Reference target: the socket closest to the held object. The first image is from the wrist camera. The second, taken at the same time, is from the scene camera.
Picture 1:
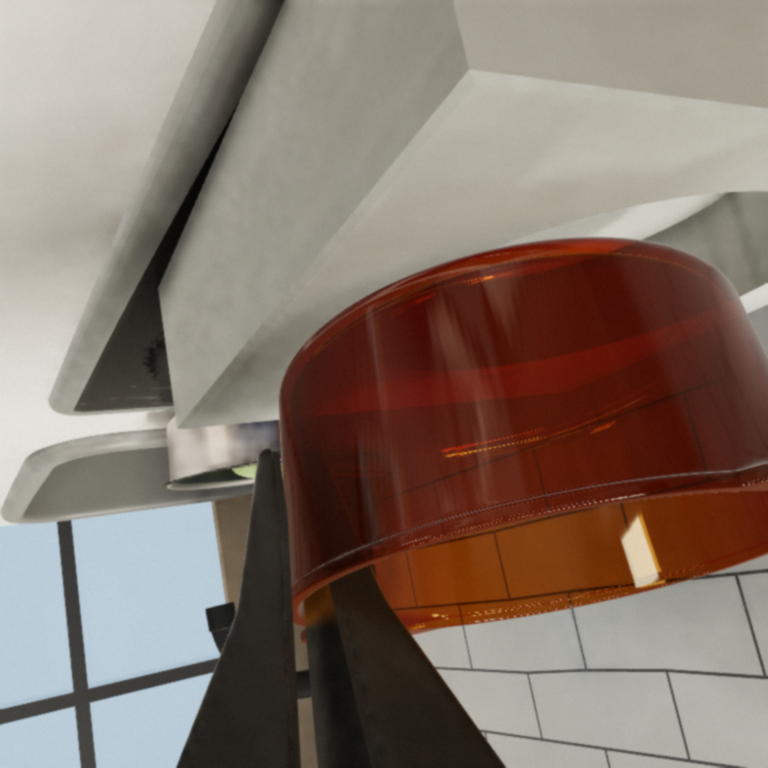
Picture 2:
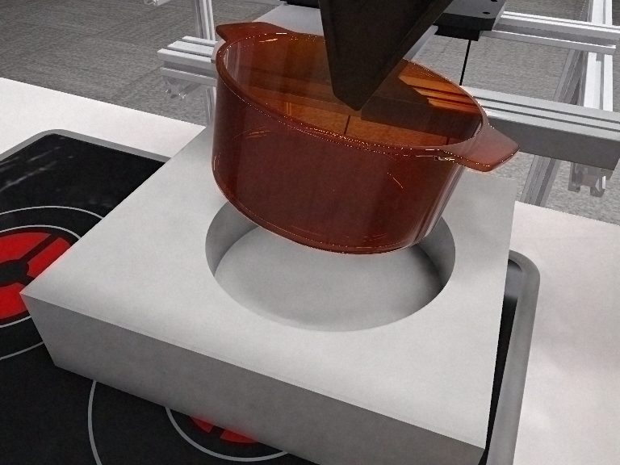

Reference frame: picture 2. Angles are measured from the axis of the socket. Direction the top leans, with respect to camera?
Away from the camera.
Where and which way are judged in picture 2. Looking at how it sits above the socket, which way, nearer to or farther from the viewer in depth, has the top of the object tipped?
Away from the viewer
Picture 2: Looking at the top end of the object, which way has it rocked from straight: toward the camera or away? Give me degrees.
Away from the camera, 4°
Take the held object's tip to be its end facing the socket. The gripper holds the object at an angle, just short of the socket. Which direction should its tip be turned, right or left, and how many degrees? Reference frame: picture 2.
Right, 12 degrees
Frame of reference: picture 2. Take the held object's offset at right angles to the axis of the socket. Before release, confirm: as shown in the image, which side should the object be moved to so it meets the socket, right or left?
Right
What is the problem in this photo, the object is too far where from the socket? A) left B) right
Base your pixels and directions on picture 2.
A
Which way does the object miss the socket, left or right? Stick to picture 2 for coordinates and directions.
left
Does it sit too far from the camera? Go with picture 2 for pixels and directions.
Yes.
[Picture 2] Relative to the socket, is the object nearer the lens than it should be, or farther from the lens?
Farther
